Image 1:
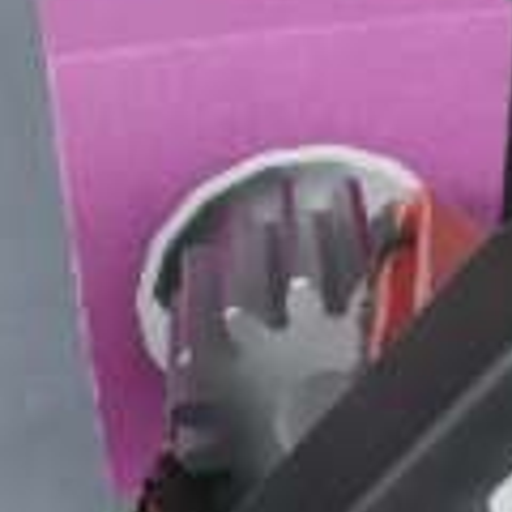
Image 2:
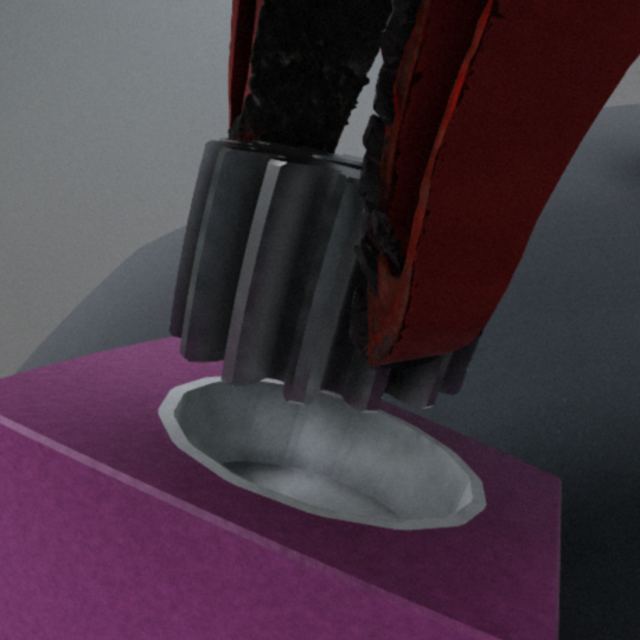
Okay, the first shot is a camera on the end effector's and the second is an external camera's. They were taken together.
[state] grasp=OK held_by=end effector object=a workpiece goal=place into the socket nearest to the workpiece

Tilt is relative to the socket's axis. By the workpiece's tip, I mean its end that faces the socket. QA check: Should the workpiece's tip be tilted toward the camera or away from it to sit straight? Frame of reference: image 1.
The tip should be tilted 5° toward the camera.
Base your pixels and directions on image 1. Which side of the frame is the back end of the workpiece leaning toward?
Left
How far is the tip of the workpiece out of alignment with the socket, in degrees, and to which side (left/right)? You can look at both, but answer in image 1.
9 degrees, right
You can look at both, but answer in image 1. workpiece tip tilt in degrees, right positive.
9
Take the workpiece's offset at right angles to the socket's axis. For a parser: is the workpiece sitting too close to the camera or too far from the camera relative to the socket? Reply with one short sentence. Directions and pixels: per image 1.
It is too close to the camera.
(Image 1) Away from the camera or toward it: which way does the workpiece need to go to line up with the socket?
away
